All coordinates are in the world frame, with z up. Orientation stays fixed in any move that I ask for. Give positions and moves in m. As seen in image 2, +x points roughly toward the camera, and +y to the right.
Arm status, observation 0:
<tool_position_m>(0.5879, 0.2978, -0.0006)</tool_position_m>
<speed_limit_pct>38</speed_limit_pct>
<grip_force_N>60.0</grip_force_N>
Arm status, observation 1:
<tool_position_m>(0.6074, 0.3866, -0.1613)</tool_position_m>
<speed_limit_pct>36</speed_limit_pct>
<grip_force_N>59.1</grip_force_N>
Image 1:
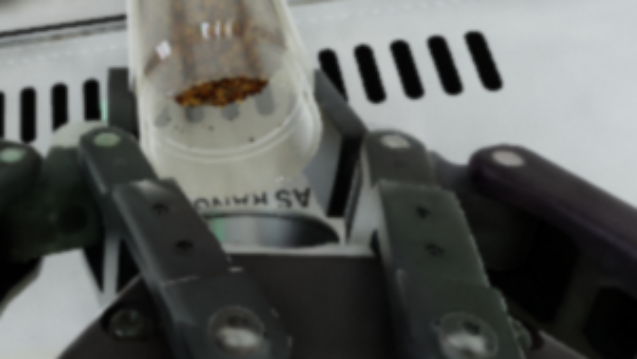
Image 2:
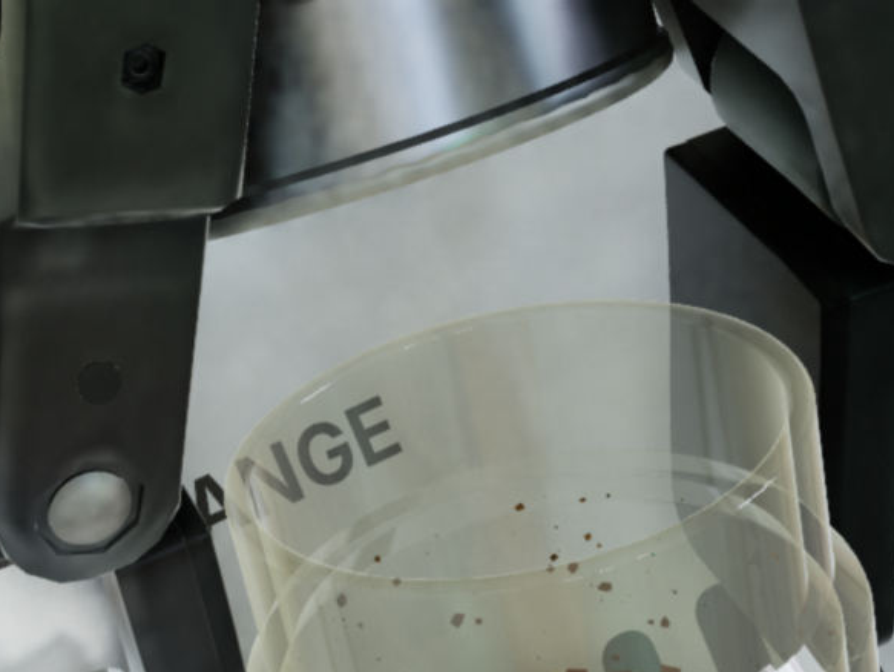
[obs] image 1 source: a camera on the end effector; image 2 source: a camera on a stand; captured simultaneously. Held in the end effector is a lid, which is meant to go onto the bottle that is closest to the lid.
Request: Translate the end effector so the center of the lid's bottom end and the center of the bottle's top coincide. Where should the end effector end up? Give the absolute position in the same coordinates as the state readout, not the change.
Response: (0.6267, 0.3928, -0.1751)
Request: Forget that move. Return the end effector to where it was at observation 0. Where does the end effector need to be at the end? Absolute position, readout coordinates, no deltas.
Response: (0.5879, 0.2978, -0.0006)
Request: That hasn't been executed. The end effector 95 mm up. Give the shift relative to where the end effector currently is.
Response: (0.0000, 0.0000, 0.0950)
